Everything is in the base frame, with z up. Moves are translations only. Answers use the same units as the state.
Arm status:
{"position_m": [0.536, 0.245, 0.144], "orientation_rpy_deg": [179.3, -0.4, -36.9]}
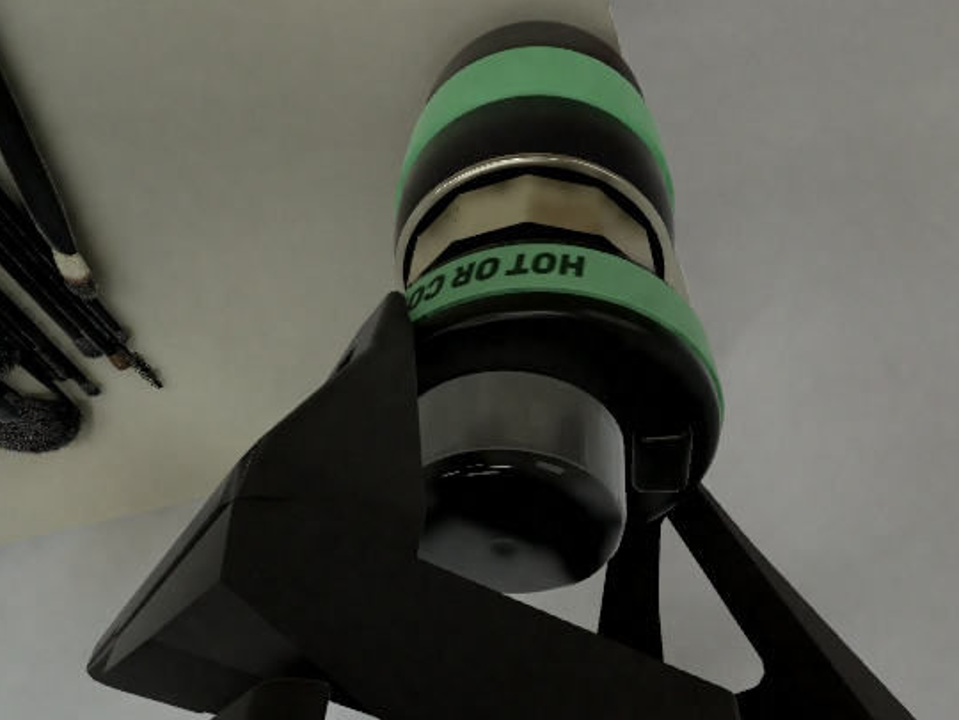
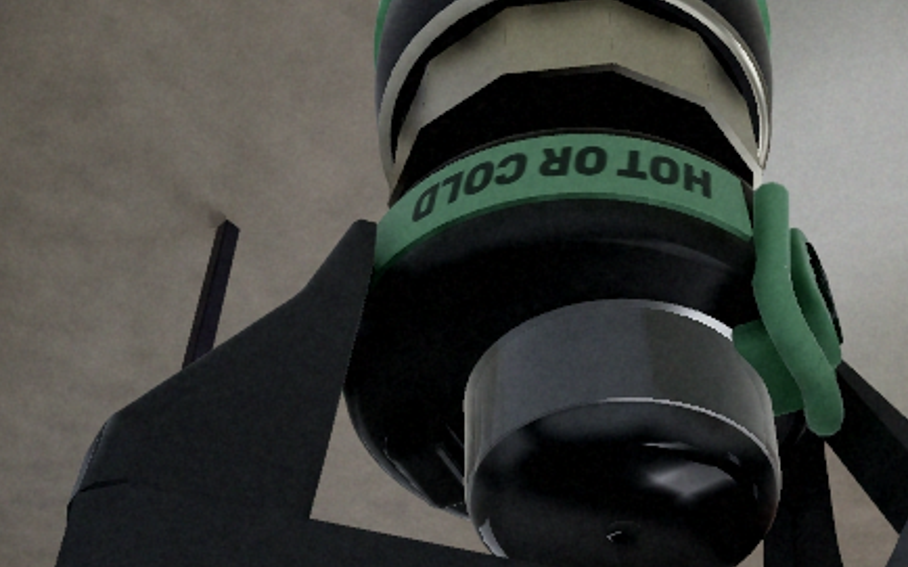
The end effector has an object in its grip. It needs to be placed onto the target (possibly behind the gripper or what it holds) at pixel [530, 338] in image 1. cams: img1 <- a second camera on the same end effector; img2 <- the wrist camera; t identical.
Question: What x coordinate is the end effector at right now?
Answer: 0.536 m
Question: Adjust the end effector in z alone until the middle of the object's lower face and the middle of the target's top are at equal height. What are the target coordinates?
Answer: [0.536, 0.245, 0.128]
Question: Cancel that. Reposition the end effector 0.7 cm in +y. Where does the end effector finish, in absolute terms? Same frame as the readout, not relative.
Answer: [0.536, 0.252, 0.144]
